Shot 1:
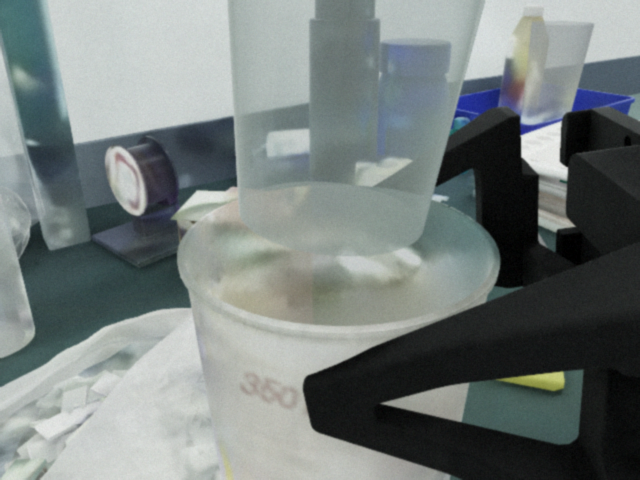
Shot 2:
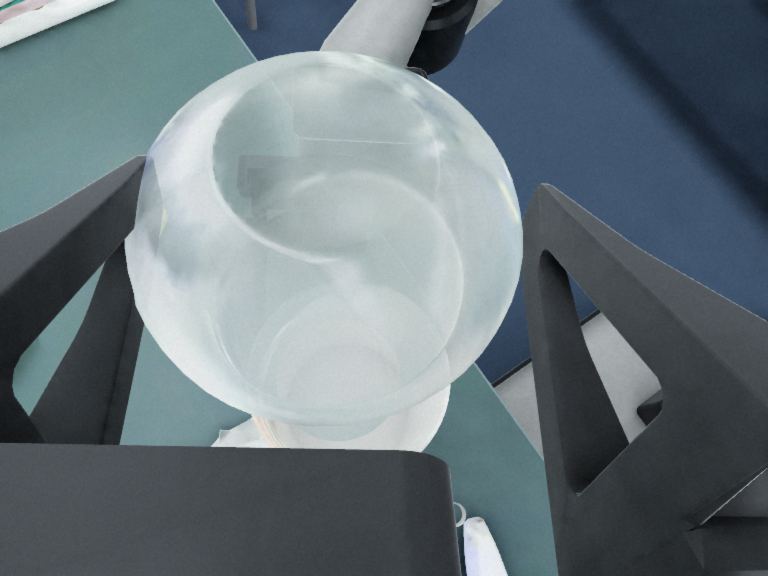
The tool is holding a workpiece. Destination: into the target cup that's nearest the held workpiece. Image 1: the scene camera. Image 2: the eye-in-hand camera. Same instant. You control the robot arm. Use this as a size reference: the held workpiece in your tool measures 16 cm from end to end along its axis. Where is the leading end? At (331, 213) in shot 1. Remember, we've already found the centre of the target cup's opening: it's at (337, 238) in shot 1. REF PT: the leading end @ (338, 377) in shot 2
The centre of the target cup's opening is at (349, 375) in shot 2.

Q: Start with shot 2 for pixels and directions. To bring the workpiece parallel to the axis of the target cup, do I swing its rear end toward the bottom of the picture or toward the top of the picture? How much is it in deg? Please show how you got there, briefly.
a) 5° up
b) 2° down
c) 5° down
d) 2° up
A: Leading end at (338, 377)
50 mm back along its center line: (336, 342)
If it were straight, that would be at (338, 355)
The difference has a component of 13.5 px toward the top of the picture
At about 2.91 px/mm, that's 13.5 / 2.91 = 4.6 mm
Its rear end leans asin(4.6 / 50) = 5° that way, so its leading end points toward the bottom of the picture
Answer: c
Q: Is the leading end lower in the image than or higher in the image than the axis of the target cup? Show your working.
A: Leading end at (338, 377), target cup at (349, 375)
Gap along the axis ≈ 5.8 mm
Pushed straight in, it lands at (338, 379)
Its miss has a component of 4.1 px toward the bottom of the picture
Scale that way ≈ 2.34 px/mm
Offset = 4.1 / 2.34 = 1.8 mm
Answer: lower
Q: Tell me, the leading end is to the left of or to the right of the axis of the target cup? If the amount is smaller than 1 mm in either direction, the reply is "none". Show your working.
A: Leading end at (338, 377), target cup at (349, 375)
Gap along the axis ≈ 5.8 mm
Pushed straight in, it lands at (338, 379)
Its miss has a component of 10.1 px left
Scale that way ≈ 2.34 px/mm
Offset = 10.1 / 2.34 = 4.3 mm
Answer: left
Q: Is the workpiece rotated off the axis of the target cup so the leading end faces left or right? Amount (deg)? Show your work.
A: Leading end at (338, 377)
50 mm back along its center line: (336, 342)
If it were straight, that would be at (338, 355)
The difference has a component of 2.3 px left
At about 2.96 px/mm, that's 2.3 / 2.96 = 0.8 mm
Its rear end leans asin(0.8 / 50) = 1° that way, so its leading end points right
Answer: 1° right
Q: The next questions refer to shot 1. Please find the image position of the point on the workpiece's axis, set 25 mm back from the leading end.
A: (340, 125)
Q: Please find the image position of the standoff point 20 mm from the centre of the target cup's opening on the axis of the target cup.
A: (338, 170)
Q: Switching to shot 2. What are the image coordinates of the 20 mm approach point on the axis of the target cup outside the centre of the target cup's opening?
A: (349, 368)
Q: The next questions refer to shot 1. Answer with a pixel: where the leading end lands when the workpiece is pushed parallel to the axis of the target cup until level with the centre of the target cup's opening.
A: (331, 231)
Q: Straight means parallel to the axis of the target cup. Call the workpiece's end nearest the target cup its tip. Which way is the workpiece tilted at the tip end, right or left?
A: Left
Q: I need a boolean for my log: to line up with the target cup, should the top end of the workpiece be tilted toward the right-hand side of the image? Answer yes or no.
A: no
